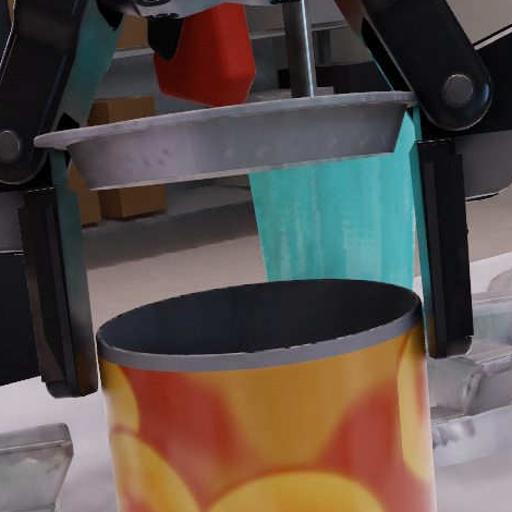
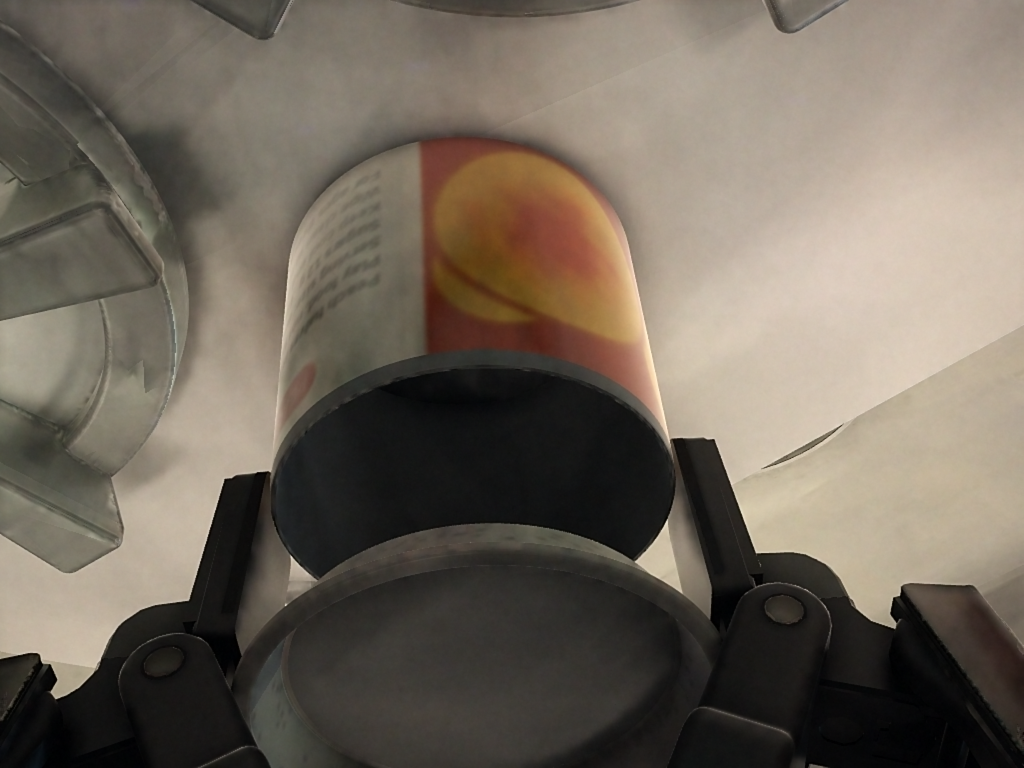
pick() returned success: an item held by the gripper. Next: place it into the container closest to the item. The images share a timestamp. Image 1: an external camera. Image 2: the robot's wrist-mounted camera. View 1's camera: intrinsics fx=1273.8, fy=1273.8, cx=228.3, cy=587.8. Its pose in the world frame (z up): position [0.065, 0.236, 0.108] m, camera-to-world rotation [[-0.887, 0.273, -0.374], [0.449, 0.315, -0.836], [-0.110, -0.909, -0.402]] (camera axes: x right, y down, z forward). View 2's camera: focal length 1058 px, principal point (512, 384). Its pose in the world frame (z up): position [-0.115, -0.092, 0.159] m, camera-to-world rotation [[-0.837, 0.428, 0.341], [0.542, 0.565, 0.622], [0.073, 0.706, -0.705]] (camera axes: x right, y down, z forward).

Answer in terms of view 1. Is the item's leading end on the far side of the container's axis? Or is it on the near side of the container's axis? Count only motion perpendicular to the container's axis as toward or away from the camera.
Near side
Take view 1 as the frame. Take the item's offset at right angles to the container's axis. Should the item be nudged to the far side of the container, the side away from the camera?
Yes
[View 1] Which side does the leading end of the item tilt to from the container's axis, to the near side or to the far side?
Near side
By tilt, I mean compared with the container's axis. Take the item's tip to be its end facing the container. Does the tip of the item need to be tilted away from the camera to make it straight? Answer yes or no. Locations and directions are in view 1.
yes
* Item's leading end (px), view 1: (240, 171)
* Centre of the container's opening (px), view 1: (257, 313)
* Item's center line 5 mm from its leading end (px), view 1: (237, 143)
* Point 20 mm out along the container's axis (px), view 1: (246, 206)
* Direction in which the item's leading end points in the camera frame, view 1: [0.11, 0.95, 0.29]
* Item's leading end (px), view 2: (483, 665)
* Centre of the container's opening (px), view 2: (475, 509)
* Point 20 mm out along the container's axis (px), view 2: (482, 620)
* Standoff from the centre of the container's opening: 26.3 mm
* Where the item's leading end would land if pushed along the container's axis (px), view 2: (474, 514)
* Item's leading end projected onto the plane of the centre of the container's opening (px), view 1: (255, 315)
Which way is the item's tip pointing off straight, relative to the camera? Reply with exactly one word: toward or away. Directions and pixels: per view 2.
away
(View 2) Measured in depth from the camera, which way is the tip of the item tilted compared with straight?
Away from the camera
